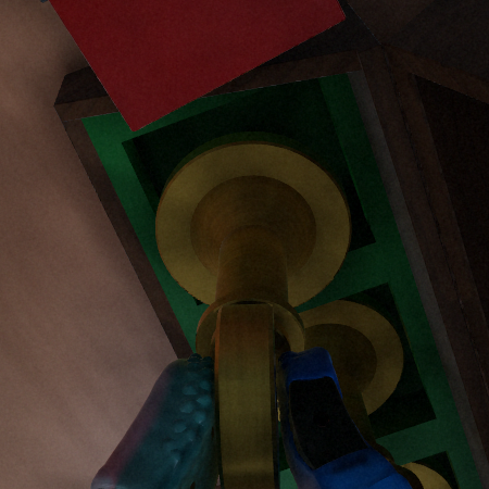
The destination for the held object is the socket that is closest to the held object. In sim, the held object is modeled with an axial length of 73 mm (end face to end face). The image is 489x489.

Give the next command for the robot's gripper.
Swing the held object's rear end 5° right, pivoting on its leading end. Move the held object 2.5 mm towards the camera. Then guide it straight in.
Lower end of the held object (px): [253, 219]
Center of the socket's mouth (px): [253, 194]
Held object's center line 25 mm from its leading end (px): [252, 281]
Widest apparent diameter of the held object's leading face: 191 px
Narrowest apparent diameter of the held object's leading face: 170 px
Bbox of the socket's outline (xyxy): [119, 68, 377, 306]
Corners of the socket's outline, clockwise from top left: [119, 142], [317, 68], [377, 242], [196, 306]
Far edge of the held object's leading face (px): [268, 300]
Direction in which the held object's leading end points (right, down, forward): [0.01, -0.41, 0.91]
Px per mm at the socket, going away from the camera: 4.2
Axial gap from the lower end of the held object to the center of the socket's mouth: 6.9 mm
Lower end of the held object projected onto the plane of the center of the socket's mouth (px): [250, 205]
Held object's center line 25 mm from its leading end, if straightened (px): [264, 281]
